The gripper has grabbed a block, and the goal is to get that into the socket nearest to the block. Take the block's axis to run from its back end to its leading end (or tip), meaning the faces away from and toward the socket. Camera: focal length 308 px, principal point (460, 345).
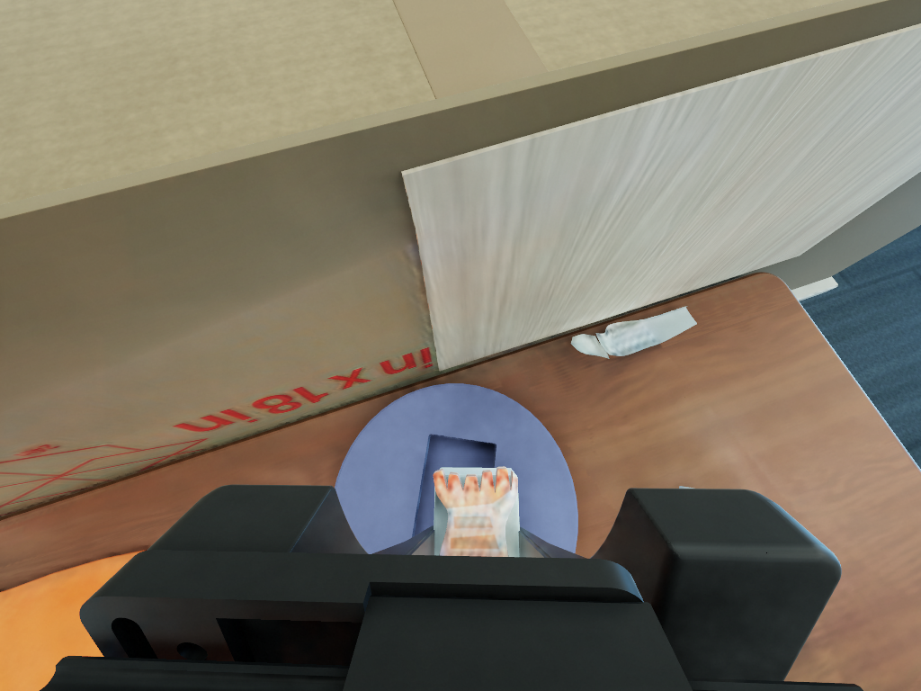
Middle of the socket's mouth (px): (453, 505)
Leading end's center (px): (476, 541)
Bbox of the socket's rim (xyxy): [405, 433, 496, 587]
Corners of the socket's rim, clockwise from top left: (428, 433), (496, 443), (482, 587), (405, 574)
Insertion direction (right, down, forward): [0.01, 0.31, 0.95]
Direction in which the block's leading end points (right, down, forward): [0.04, 0.23, 0.97]
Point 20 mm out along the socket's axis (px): (452, 512)
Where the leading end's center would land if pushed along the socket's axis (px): (475, 531)
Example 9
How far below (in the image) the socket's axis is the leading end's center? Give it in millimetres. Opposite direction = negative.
12.8
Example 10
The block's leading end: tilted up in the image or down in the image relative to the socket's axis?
Up
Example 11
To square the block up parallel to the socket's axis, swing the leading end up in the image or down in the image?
Down
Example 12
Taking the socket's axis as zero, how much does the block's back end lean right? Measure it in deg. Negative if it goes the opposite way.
-2
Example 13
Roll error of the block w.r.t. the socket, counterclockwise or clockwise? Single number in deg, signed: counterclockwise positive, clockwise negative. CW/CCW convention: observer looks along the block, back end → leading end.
8
